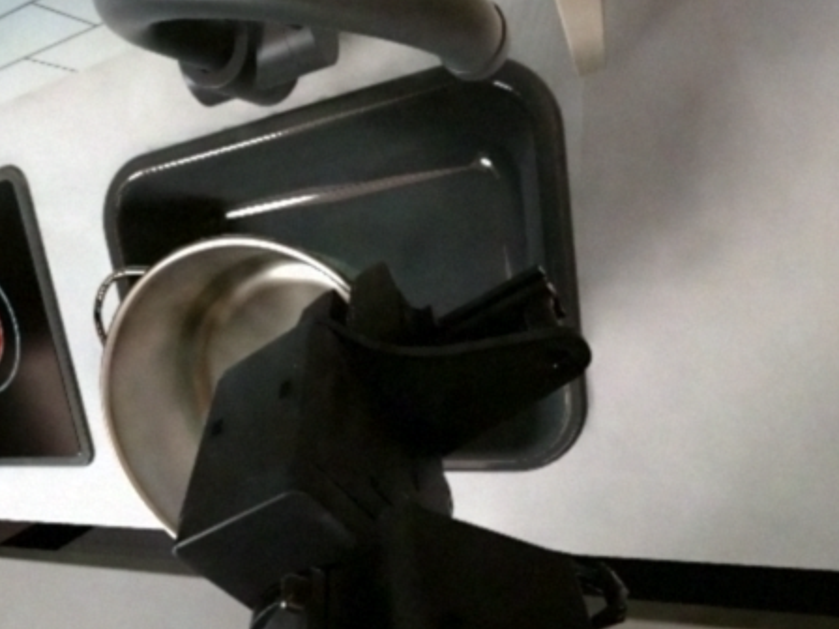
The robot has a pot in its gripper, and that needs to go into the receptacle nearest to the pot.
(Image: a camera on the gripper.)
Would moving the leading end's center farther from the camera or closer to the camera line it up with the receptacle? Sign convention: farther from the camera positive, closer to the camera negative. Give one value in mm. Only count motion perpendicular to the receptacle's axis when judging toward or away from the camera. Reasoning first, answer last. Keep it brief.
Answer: Leading end at (301, 381), receptacle at (308, 303)
Gap along the axis ≈ 51.3 mm
Pushed straight in, it lands at (347, 355)
Its miss has a component of 15.0 px closer to the camera
Scale that way ≈ 1.83 px/mm
Offset = 15.0 / 1.83 = 8.2 mm
Final answer: 8.2
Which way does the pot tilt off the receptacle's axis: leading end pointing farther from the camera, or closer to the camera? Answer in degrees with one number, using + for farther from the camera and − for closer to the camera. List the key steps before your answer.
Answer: If it were straight, the pot would be seen about 31° from end-on
It's seen about 26° from end-on
Its rear end leans 31 - 26 = 5° closer to the camera, so its leading end points farther from the camera
Final answer: 5
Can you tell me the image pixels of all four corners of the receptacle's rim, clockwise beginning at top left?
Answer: (102, 182), (534, 61), (571, 457), (164, 459)
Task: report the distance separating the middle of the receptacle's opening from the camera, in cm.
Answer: 30.7 cm
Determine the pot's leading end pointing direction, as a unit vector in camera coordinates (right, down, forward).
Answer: [0.37, -0.21, 0.90]
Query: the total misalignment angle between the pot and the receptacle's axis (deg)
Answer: 4
